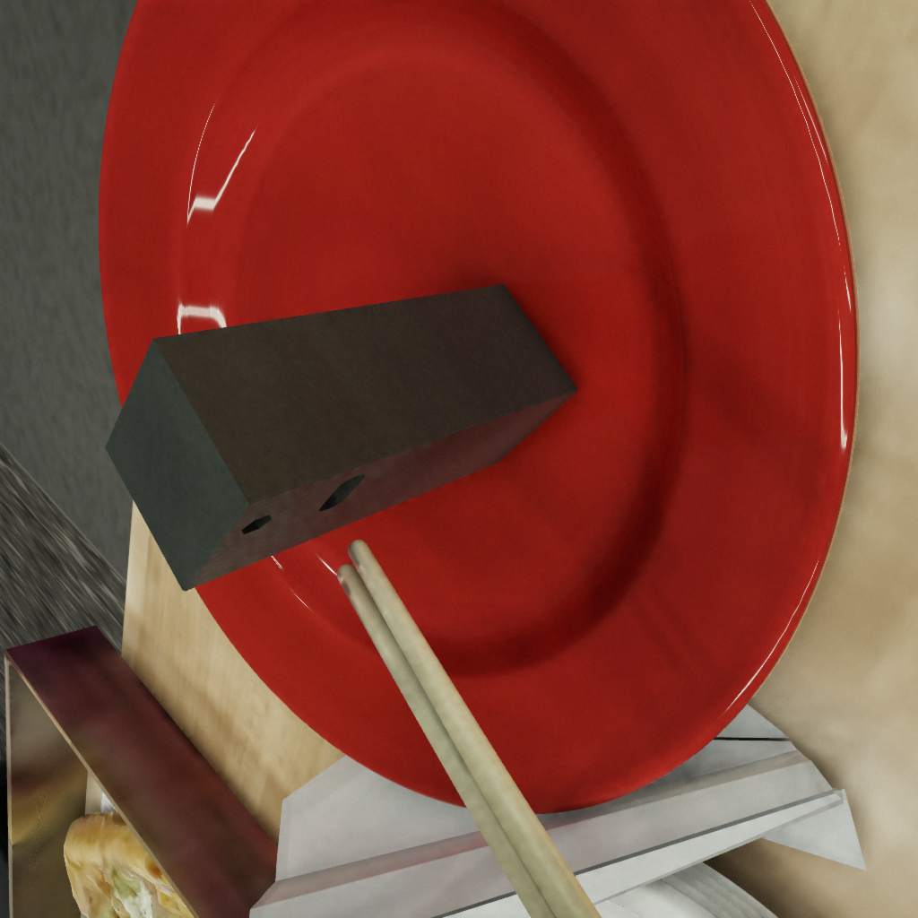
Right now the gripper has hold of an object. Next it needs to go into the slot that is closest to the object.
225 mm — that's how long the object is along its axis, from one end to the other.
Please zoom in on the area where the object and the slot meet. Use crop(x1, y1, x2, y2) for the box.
crop(210, 470, 530, 790)
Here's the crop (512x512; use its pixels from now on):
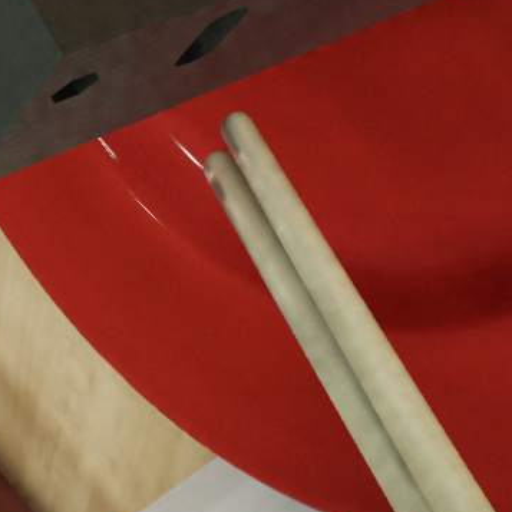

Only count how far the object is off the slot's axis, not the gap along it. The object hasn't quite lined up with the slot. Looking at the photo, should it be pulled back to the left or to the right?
It should be pulled back to the right.

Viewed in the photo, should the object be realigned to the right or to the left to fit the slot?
Right

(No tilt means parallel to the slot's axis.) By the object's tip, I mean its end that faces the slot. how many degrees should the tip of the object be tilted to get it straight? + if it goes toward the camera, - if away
+20°

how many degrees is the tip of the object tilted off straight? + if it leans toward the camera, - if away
-20°

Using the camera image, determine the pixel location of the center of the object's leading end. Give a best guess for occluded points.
(222, 138)

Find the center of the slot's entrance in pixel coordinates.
(211, 37)

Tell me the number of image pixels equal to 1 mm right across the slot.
8.5

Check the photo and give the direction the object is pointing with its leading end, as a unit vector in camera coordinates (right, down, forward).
[-0.52, -0.68, 0.51]

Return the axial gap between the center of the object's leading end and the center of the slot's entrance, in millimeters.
11 mm

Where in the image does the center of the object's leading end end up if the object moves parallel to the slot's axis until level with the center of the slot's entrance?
(174, 58)

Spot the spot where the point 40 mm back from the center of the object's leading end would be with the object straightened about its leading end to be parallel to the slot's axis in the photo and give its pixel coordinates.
(407, 446)
